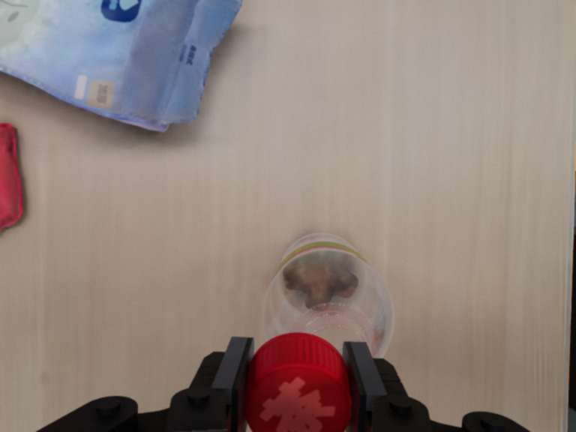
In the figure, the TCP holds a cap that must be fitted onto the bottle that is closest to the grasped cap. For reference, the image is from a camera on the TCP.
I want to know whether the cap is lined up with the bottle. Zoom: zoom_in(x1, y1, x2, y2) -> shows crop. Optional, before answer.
zoom_in(150, 202, 380, 432)
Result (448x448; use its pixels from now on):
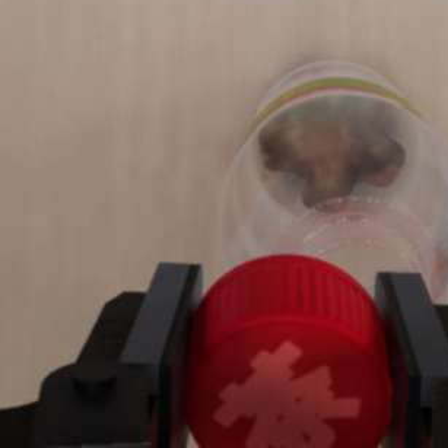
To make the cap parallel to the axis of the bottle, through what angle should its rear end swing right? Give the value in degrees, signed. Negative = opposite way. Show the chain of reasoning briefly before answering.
Leading end at [287, 340]
10 mm back along its center line: [287, 381]
If it were straight, that would be at [285, 365]
The difference has a component of 1.5 px right
At about 7.06 px/mm, that's 1.5 / 7.06 = 0.2 mm
Its rear end leans asin(0.2 / 10) = 1° that way, so its leading end points left
Answer: -1
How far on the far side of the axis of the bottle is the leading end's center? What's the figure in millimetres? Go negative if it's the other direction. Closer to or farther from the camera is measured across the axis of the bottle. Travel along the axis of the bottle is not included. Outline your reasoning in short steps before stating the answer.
Leading end at [287, 340], bottle at [359, 312]
Gap along the axis ≈ 15.0 mm
Pushed straight on, it lands at [290, 309]
Its miss has a component of 3.8 px closer to the camera
Scale that way ≈ 5.93 px/mm
Offset = 3.8 / 5.93 = 0.6 mm
Answer: -0.6
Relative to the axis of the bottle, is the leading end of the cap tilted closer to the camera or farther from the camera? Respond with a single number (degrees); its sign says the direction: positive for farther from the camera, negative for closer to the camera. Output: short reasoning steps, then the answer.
If it were straight, the cap would be seen about 20° from end-on
It's seen about 33° from end-on
Its rear end leans 33 - 20 = 13° farther from the camera, so its leading end points closer to the camera
Answer: -13
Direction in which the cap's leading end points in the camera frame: [0.03, -0.25, 0.97]
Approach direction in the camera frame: [0.05, -0.02, 1.00]
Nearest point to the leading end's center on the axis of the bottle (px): [364, 344]
